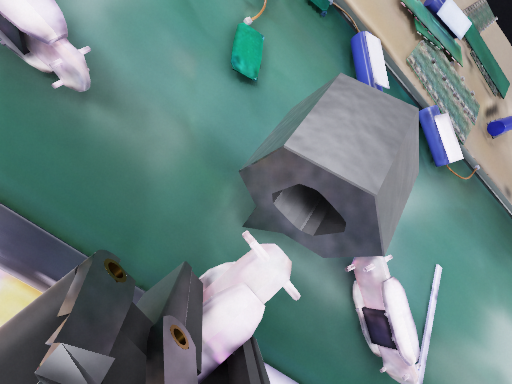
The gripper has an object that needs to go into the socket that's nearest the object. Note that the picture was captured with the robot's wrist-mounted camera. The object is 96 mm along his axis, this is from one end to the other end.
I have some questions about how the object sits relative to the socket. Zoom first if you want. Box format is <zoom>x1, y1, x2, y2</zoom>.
<zoom>120, 104, 400, 384</zoom>
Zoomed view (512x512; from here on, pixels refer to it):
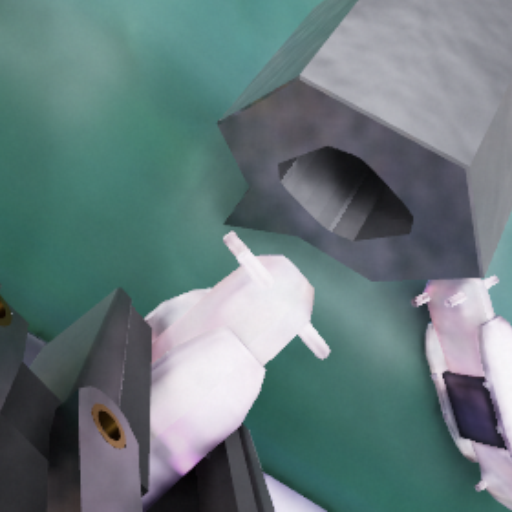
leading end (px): [298, 271]

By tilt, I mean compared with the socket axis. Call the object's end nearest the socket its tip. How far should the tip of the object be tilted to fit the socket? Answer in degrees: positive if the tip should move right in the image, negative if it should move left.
-17.4°

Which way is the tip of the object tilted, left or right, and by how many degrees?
Right, 17.4 degrees
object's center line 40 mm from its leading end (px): [165, 386]

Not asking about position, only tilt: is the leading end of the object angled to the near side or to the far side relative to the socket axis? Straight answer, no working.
near side
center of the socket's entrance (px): [341, 197]
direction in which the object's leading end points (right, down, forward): [0.77, -0.63, 0.11]
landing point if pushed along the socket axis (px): [343, 198]
